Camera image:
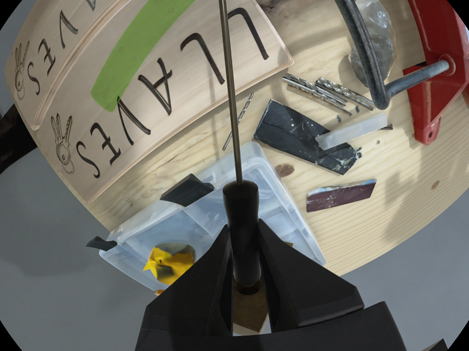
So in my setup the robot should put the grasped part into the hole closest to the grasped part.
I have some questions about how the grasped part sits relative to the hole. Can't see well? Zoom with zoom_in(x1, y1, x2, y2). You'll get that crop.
zoom_in(200, 190, 320, 310)
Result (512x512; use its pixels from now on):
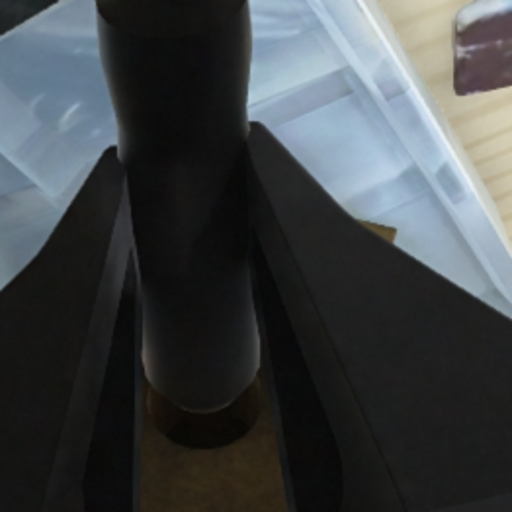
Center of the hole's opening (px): [205, 398]
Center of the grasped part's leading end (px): [203, 381]
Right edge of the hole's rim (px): [263, 392]
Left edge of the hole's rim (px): [146, 402]
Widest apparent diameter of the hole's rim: 116 px
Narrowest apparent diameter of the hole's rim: 98 px
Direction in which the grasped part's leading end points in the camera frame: [0.09, 0.88, 0.47]
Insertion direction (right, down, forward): [0.09, 0.85, 0.52]
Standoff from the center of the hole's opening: 4.2 mm
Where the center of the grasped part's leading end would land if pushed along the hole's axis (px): [204, 391]
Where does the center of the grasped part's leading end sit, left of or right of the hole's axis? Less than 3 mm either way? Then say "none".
none
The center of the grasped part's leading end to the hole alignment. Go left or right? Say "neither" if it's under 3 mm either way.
neither
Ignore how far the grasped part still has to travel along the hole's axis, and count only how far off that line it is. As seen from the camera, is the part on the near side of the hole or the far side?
far
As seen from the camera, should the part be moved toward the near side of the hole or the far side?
near
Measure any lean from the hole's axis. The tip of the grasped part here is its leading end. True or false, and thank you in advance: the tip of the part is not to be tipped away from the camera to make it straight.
False
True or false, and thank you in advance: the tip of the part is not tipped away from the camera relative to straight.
True
